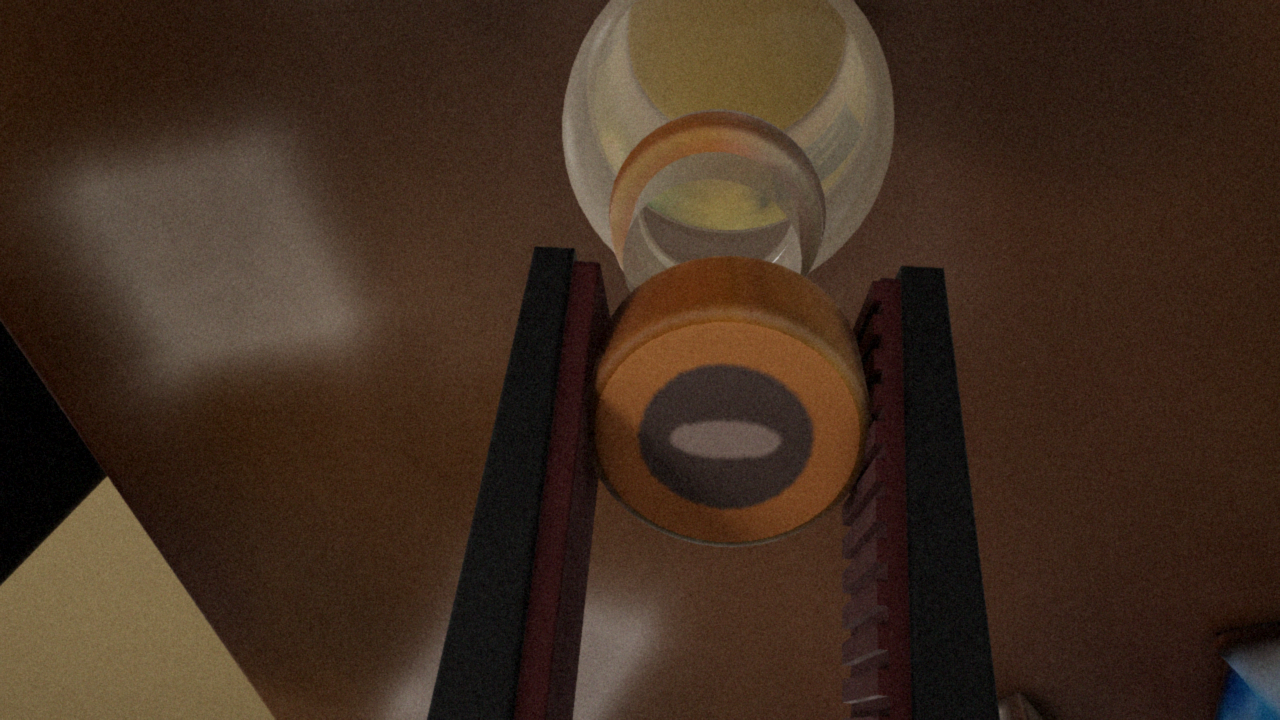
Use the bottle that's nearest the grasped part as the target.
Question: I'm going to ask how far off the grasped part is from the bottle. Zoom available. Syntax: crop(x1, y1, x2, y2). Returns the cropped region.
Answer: crop(270, 0, 890, 620)
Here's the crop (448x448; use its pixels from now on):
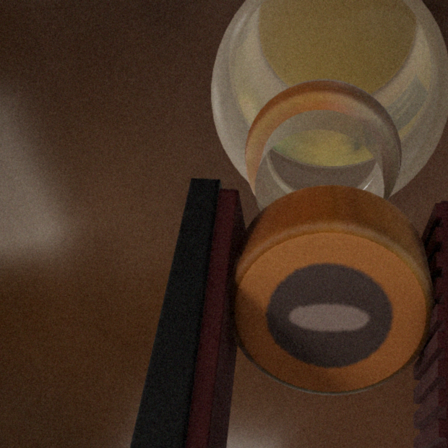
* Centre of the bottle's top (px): (321, 168)
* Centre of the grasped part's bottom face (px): (330, 272)
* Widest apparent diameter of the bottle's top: 154 px
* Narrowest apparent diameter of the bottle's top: 140 px
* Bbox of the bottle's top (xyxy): [245, 93, 397, 234]
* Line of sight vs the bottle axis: 24°
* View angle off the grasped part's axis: 30°
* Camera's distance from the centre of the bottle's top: 14.2 cm
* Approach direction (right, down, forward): [0.11, -0.52, 0.84]
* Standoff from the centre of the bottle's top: 36.6 mm
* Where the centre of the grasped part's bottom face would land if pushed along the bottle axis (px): (335, 182)
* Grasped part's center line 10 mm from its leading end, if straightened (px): (328, 306)
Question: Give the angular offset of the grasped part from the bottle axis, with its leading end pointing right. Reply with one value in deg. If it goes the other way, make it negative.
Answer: -1
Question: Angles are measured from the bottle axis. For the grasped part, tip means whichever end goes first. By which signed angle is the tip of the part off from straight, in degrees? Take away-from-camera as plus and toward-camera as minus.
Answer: +2°
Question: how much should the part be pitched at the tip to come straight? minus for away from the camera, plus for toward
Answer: +2°
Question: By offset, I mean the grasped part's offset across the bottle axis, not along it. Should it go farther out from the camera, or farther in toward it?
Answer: Farther in toward the camera, 3.0 mm.
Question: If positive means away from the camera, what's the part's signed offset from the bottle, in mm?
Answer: +3.0 mm
